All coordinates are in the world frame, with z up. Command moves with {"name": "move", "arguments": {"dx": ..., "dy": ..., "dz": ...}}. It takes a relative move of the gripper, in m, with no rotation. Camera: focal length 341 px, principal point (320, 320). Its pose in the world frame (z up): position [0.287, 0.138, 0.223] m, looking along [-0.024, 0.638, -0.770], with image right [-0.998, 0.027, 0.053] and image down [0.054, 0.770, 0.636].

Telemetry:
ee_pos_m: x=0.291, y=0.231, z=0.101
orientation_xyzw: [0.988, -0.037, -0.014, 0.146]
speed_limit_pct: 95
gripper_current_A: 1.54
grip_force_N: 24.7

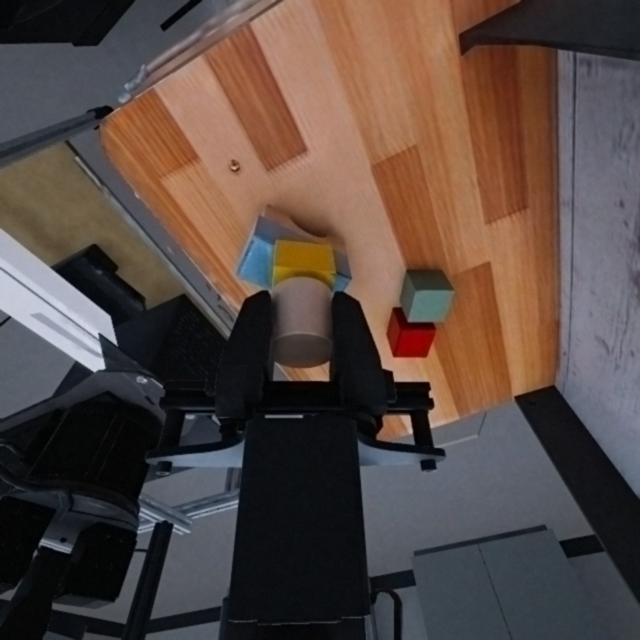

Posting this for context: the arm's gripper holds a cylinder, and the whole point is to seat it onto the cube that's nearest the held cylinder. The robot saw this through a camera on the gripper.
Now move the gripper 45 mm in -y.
{"name": "move", "arguments": {"dx": 0.000, "dy": -0.045, "dz": 0.000}}
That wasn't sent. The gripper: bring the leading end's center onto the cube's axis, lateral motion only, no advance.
{"name": "move", "arguments": {"dx": 0.000, "dy": 0.003, "dz": 0.000}}
